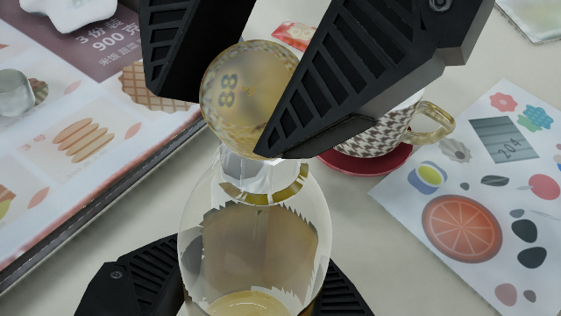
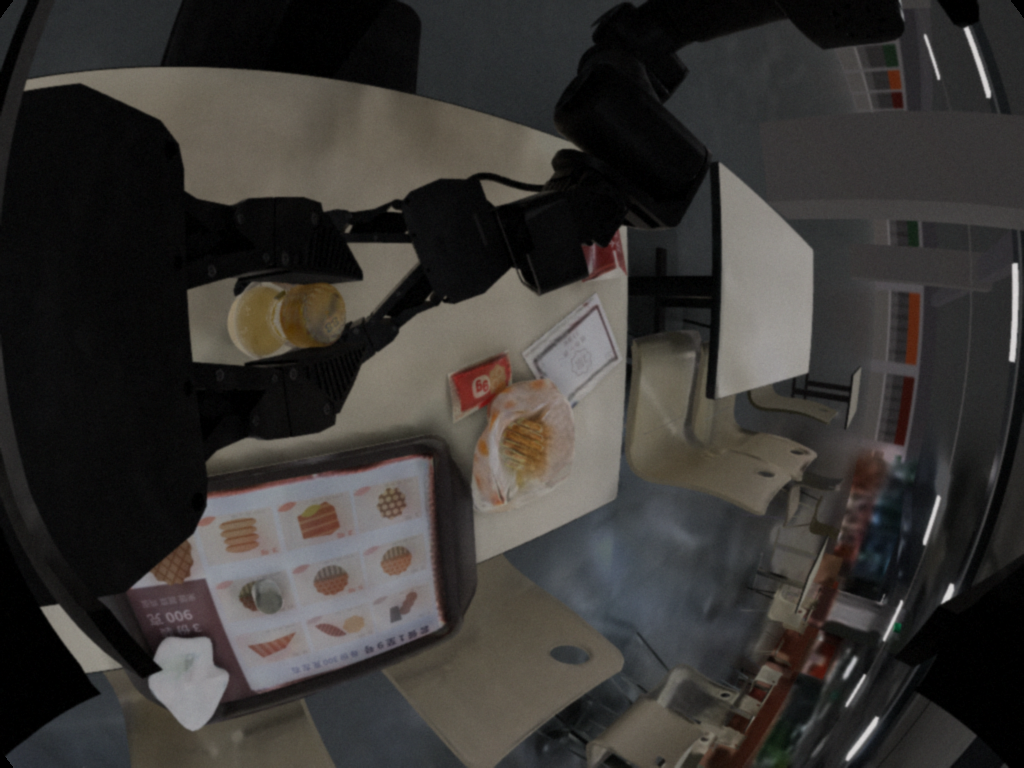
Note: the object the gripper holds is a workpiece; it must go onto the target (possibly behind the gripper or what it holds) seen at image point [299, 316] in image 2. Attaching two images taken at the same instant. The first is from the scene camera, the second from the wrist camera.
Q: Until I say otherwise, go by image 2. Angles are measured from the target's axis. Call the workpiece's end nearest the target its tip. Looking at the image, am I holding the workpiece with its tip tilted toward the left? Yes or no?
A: Yes

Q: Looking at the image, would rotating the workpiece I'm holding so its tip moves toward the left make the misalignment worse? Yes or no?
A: Yes
